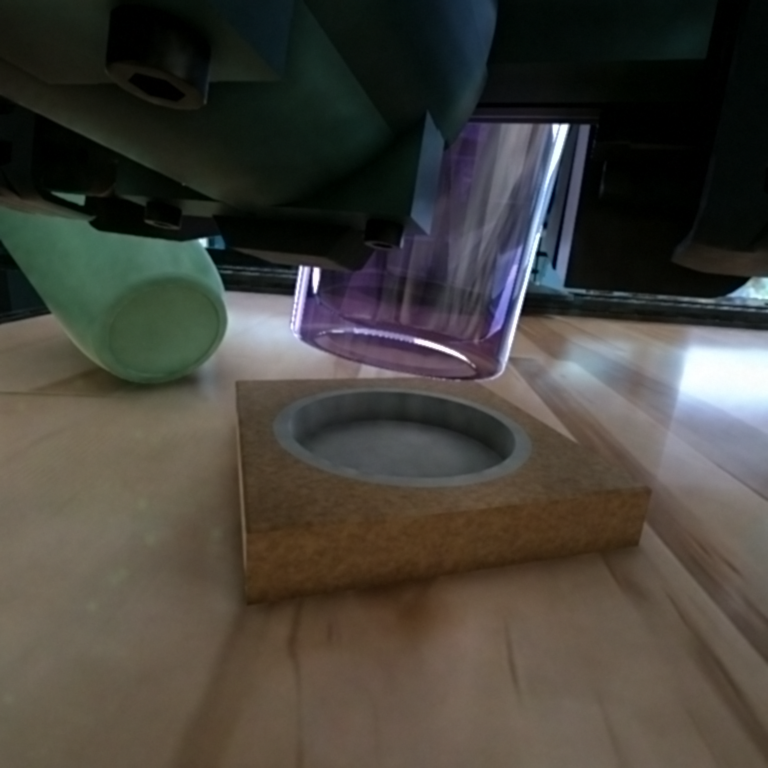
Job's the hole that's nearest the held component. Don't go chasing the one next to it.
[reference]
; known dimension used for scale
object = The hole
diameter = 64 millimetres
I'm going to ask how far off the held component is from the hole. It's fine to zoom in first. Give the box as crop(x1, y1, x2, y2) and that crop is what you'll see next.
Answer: crop(210, 230, 630, 650)
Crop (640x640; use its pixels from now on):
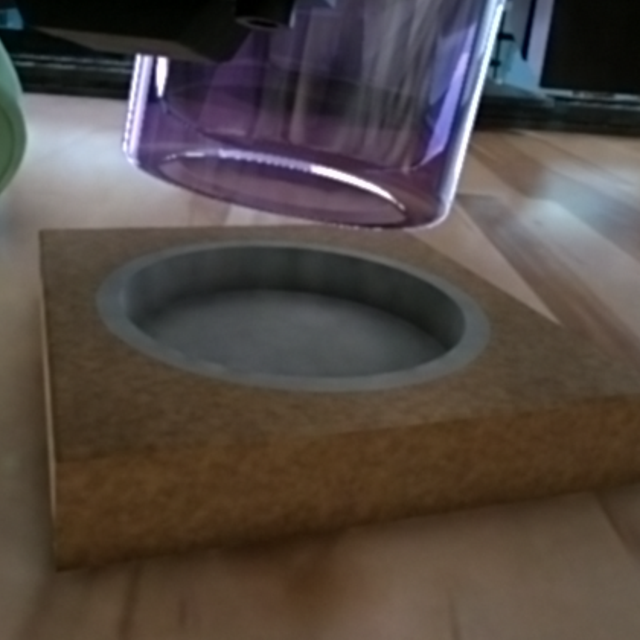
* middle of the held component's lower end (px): (281,193)
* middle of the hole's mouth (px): (292,297)
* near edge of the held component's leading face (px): (293,156)
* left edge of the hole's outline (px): (124,283)
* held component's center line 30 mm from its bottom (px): (312,44)
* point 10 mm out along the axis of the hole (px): (296,247)
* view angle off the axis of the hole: 69°
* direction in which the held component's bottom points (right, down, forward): [-0.20, 0.97, -0.13]
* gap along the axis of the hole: 18.6 mm
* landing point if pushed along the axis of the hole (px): (274,284)
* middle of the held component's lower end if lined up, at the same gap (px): (300,202)
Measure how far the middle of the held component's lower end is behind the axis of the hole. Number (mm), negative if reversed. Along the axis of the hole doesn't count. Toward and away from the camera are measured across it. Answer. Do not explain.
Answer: 6.3
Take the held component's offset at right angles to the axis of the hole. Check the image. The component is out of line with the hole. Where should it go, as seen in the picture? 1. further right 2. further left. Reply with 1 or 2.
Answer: 1
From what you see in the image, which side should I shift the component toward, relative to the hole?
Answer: The right
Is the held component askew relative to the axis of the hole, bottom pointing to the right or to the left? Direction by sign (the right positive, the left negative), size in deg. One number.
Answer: -7
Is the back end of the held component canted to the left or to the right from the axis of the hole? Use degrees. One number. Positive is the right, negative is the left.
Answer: 7
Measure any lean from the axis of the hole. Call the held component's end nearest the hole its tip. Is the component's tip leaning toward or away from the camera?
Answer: It's leaning toward the camera.
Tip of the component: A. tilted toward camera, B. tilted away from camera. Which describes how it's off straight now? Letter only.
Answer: A
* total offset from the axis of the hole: 7.2 mm
